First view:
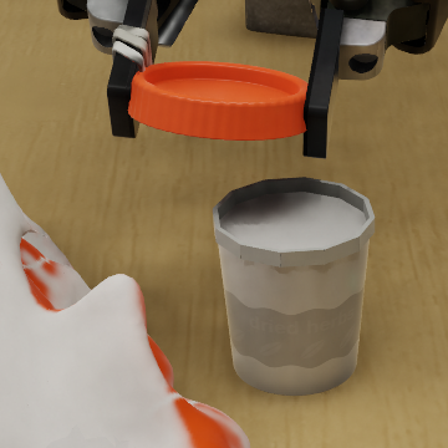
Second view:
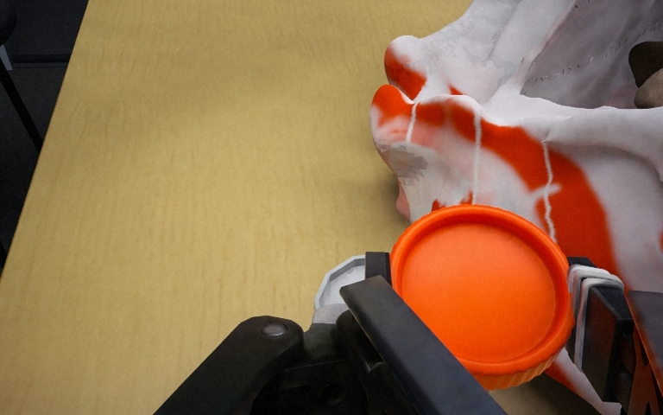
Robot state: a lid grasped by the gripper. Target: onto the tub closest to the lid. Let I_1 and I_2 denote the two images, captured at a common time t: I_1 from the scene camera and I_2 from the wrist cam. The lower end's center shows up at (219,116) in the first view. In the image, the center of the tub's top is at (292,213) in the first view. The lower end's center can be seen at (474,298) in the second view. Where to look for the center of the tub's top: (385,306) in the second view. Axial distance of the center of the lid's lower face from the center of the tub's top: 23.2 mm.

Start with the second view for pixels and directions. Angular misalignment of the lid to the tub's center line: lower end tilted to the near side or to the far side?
far side
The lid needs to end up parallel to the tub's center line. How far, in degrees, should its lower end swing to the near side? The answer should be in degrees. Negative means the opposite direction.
12
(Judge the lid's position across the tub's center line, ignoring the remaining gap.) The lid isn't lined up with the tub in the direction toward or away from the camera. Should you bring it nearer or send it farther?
Farther
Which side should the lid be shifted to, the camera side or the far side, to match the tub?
The far side, 5 mm.
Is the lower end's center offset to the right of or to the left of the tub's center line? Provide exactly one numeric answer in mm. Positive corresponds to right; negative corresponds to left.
24
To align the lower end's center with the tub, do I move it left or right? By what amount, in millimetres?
24 mm left
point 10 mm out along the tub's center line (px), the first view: (292,180)
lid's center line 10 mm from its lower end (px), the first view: (222,81)
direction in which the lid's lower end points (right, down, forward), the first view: [-0.08, 0.93, 0.35]
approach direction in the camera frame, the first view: [0.03, 0.86, 0.51]
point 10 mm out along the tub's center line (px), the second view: (389,287)
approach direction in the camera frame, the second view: [-0.06, 0.71, 0.71]
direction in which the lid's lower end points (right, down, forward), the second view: [0.03, 0.56, 0.83]
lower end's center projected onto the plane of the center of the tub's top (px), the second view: (456,343)
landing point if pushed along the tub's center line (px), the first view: (222,191)
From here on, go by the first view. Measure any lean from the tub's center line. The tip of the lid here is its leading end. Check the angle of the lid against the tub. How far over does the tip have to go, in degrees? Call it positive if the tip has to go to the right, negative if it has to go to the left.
+6°
